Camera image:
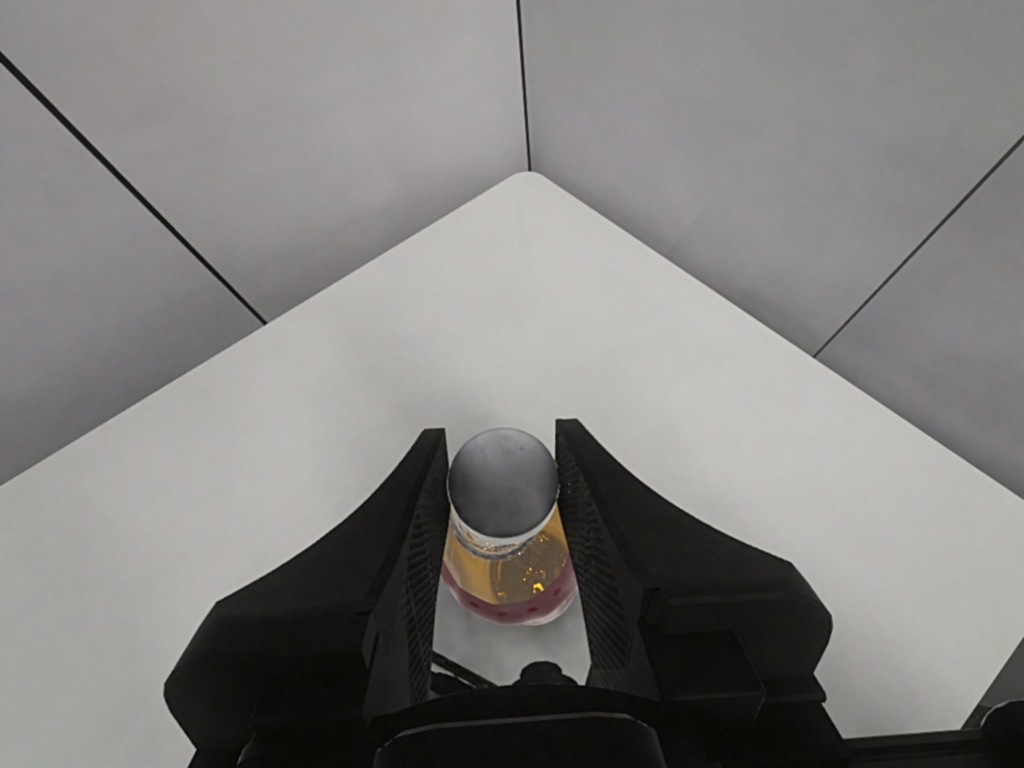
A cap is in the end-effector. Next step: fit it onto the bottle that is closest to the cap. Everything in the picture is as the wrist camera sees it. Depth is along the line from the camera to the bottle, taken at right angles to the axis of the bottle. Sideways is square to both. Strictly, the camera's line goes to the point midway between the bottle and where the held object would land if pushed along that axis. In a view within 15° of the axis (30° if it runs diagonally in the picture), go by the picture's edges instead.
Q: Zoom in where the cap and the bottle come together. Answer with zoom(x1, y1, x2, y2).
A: zoom(390, 370, 580, 560)
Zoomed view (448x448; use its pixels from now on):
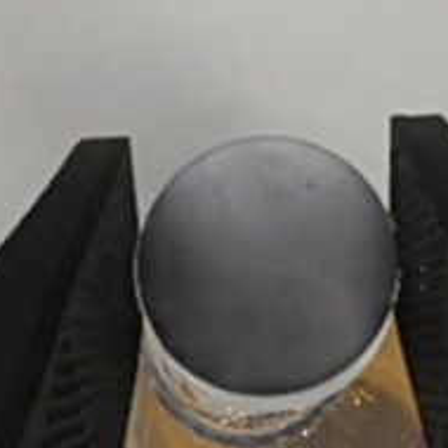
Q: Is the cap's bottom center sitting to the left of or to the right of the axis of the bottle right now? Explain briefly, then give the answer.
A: Bottom at (271, 283), bottle at (234, 305)
Gap along the axis ≈ 5.2 mm
Pushed straight on, it lands at (275, 294)
Its miss has a component of 42.0 px to the right
Scale that way ≈ 7.88 px/mm
Offset = 42.0 / 7.88 = 5.3 mm
So: right
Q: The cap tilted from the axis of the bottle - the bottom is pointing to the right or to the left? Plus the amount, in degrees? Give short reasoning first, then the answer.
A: Bottom at (271, 283)
10 mm back along its center line: (267, 261)
If it were straight, that would be at (261, 259)
The difference has a component of 4.7 px to the right
At about 8.74 px/mm, that's 4.7 / 8.74 = 0.5 mm
Its top leans asin(0.5 / 10) = 3° that way, so its bottom points to the left
So: left, 3 degrees
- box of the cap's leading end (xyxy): [149, 168, 392, 411]
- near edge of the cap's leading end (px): (329, 396)
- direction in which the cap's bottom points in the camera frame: [0.03, 0.47, 0.88]
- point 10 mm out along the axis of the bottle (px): (222, 283)
